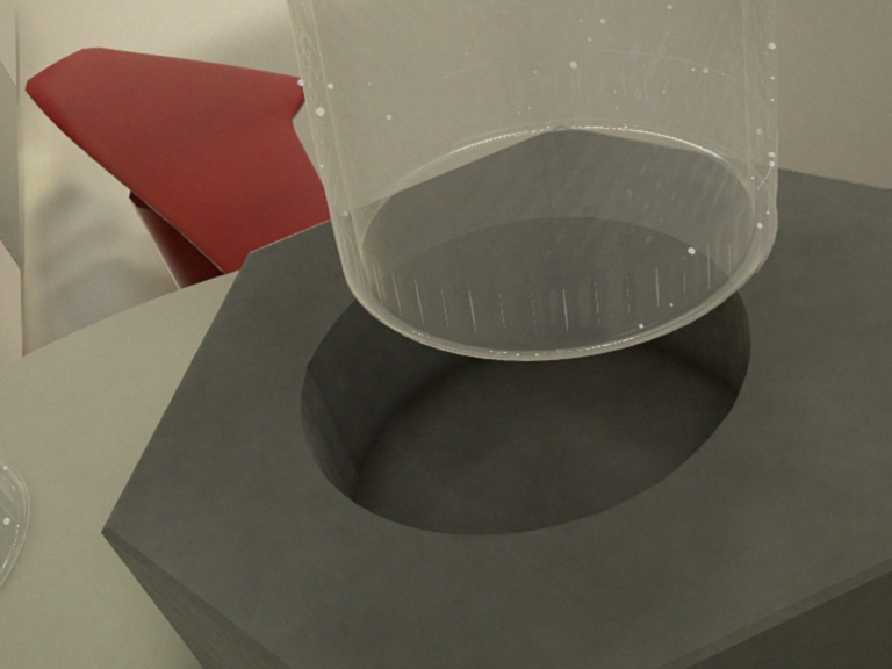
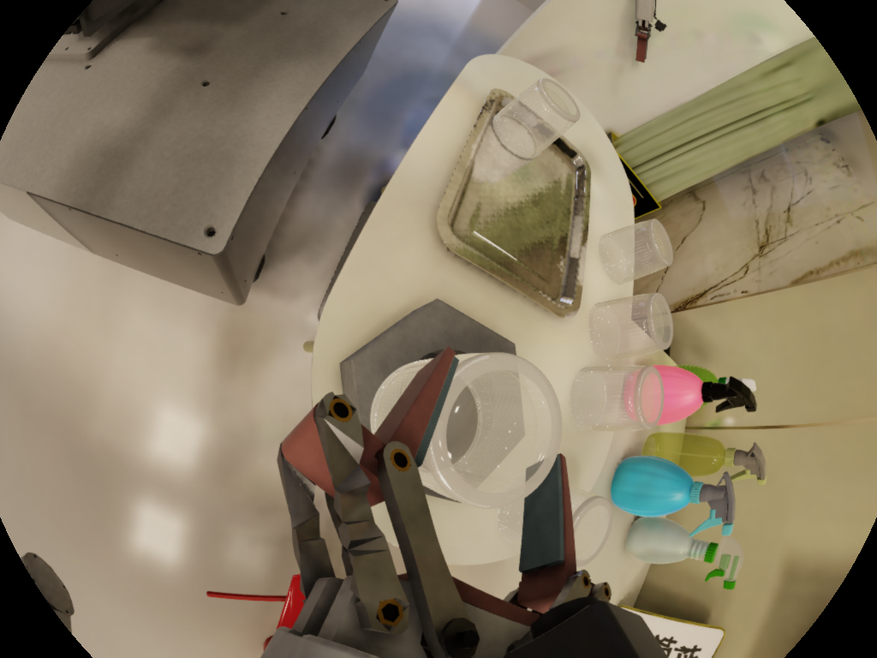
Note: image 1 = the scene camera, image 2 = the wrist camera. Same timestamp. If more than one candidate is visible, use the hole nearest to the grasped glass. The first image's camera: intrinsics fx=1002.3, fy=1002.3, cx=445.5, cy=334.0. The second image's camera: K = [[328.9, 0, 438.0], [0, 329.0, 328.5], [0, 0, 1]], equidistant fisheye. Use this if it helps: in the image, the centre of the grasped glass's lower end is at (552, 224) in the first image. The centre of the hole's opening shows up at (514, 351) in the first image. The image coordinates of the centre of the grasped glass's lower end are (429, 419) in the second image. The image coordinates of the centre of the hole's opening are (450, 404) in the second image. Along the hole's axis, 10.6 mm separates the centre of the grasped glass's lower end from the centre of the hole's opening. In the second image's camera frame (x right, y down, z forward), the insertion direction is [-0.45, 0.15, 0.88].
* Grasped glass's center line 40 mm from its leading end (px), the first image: (530, 22)
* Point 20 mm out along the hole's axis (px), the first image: (490, 265)
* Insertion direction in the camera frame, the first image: [0.25, 0.74, 0.63]
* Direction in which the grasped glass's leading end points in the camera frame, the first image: [0.16, 0.77, 0.61]
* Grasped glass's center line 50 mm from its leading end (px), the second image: (461, 425)
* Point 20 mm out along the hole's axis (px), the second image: (464, 406)
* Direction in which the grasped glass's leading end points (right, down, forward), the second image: [-0.37, 0.19, 0.91]
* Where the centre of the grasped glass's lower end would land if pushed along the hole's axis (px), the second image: (422, 418)
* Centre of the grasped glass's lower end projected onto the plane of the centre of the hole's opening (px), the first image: (562, 268)
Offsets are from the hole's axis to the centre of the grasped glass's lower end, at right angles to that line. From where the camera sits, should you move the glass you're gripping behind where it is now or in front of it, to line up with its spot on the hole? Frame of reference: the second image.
Behind
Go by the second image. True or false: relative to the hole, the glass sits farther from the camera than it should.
False
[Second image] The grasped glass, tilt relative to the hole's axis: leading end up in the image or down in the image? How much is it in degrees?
Down, 1.1°
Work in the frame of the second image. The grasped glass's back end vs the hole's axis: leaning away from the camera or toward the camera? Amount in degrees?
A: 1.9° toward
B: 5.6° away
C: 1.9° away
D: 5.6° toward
D
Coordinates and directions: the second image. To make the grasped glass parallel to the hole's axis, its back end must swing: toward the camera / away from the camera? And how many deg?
Away, 5.6°
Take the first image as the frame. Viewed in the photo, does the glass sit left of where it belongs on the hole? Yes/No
No
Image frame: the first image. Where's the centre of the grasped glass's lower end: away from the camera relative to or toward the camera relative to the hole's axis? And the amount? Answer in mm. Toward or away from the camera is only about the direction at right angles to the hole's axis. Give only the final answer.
Away, 20.7 mm
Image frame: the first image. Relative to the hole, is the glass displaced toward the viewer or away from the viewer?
Away from the viewer
